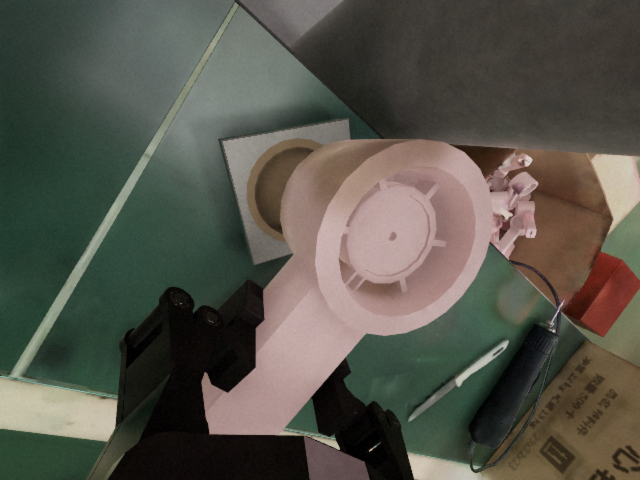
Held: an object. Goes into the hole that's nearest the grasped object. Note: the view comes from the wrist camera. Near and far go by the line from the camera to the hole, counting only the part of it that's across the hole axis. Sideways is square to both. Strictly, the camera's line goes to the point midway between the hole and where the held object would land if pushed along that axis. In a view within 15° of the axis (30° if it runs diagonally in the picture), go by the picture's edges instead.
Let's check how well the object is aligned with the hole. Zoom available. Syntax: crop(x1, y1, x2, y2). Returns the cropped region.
crop(120, 0, 470, 350)
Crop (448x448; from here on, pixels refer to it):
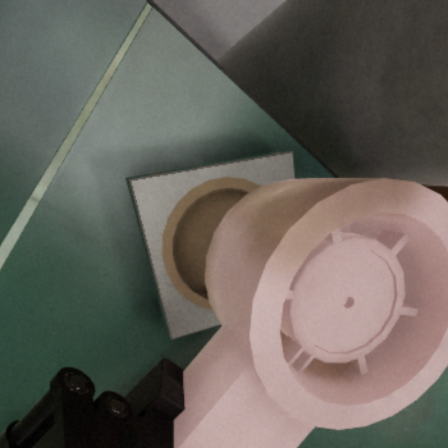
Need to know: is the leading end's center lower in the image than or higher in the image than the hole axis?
higher
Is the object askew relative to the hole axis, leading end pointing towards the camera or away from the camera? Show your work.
If it were straight, the object would be seen about 31° from end-on
It's seen about 27° from end-on
Its rear end leans 31 - 27 = 4° towards the camera, so its leading end points away from the camera
Answer: away
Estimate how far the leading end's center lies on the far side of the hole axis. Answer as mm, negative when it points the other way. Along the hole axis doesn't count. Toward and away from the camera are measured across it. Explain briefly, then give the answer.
Leading end at (290, 270), hole at (230, 247)
Gap along the axis ≈ 92.6 mm
Pushed straight in, it lands at (216, 230)
Its miss has a component of 20.8 px towards the camera
Scale that way ≈ 1.69 px/mm
Offset = 20.8 / 1.69 = 12.3 mm
Answer: -12.3
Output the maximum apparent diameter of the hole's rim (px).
115
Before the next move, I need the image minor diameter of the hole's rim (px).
108
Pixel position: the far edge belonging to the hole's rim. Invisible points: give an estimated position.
(273, 273)
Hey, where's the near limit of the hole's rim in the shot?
(179, 218)
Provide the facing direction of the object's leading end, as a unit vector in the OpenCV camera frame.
[-0.32, -0.30, 0.90]
